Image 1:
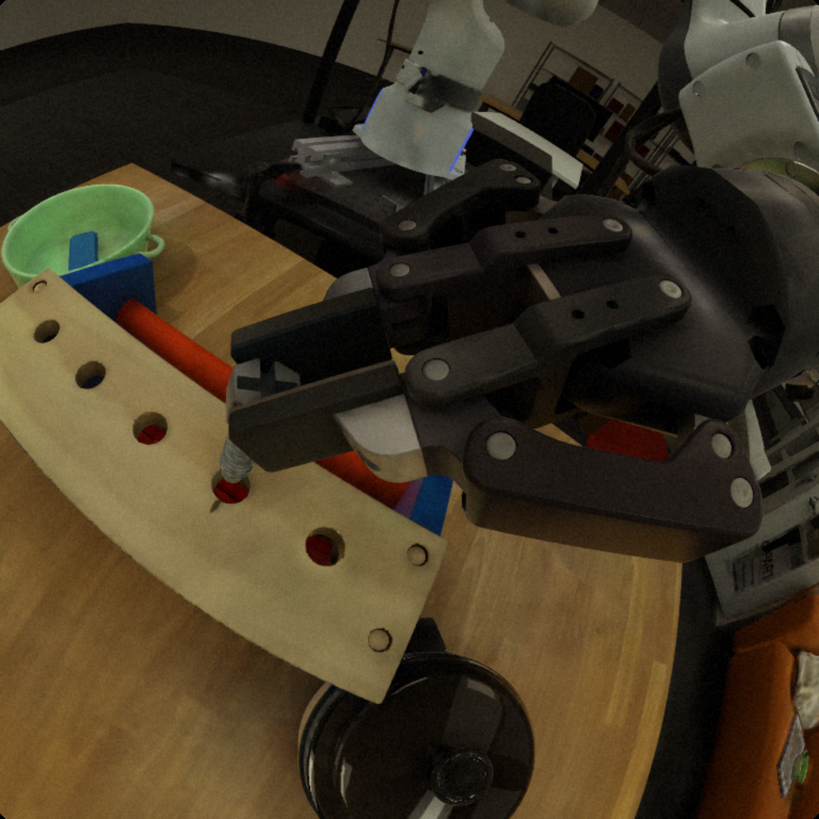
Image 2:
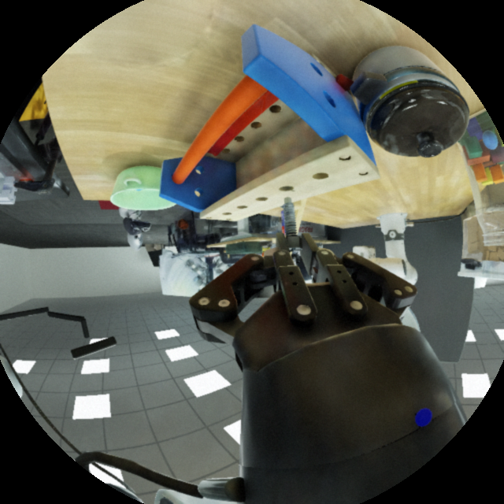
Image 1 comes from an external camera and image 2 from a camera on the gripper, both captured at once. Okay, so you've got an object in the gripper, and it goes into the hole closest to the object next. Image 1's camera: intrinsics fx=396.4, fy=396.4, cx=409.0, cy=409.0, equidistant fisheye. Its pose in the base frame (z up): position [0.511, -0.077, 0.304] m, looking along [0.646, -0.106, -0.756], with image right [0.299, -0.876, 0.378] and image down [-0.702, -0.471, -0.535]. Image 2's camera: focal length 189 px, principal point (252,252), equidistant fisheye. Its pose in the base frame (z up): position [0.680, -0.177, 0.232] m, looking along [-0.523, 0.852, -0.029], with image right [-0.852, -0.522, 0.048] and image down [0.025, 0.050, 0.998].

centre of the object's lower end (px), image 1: (231,474)
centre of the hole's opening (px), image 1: (230,484)
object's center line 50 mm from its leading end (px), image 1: (267,388)
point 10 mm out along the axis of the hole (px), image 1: (230,473)
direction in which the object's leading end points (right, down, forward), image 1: [-0.52, 0.53, 0.67]
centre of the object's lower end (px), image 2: (287,198)
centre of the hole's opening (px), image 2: (286,188)
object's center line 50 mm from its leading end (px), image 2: (292,248)
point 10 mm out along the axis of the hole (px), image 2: (287,198)
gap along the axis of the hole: 10.3 mm
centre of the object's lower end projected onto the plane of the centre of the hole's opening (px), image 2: (286,188)
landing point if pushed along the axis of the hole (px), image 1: (232,485)

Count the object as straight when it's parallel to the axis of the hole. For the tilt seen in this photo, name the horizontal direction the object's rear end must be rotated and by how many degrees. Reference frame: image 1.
Left, 10°

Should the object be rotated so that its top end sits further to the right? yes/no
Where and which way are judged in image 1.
no

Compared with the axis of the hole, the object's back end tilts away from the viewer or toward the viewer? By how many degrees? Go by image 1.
away, 1 deg

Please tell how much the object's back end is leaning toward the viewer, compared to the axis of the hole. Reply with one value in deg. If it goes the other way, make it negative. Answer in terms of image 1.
-1

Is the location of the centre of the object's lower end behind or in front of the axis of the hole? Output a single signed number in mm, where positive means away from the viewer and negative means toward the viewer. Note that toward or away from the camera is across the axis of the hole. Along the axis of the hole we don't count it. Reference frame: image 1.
-0.2

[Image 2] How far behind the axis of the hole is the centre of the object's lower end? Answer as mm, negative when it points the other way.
-0.4

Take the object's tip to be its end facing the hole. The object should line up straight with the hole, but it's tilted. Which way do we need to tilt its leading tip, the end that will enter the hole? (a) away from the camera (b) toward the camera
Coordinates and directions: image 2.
b

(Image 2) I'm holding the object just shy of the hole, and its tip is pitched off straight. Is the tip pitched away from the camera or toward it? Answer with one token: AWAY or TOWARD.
AWAY
